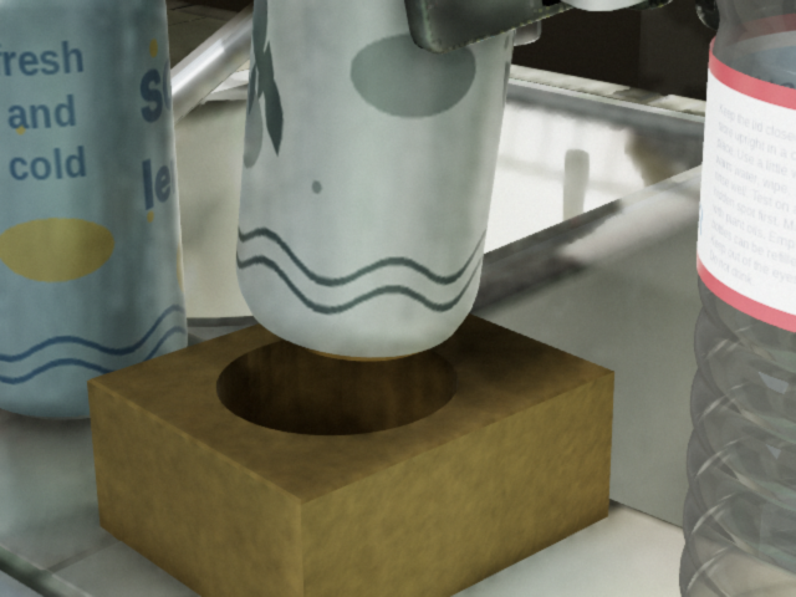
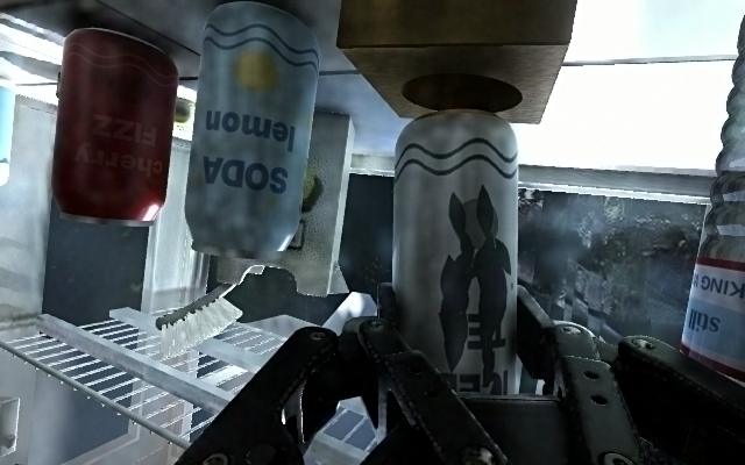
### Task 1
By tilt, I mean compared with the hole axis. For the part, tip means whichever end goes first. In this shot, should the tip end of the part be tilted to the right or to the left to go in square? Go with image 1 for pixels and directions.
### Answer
It should be tilted to the right.
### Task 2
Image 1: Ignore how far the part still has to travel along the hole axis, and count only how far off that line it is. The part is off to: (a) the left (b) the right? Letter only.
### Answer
b
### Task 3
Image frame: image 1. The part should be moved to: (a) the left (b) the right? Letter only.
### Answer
a
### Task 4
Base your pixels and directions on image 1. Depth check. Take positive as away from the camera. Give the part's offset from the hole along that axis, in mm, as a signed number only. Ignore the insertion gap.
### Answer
+2
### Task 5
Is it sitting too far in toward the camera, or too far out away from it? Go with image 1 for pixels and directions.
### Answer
Too far out away from it
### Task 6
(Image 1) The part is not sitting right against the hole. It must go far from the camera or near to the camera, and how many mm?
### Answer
Near to the camera, by 2 mm.
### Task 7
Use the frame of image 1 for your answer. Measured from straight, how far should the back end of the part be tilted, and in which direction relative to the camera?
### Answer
4.5°, away from the camera
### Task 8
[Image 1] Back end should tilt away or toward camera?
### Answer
away
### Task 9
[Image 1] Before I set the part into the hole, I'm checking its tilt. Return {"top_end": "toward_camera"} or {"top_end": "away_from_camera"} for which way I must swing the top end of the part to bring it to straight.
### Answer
{"top_end": "away_from_camera"}
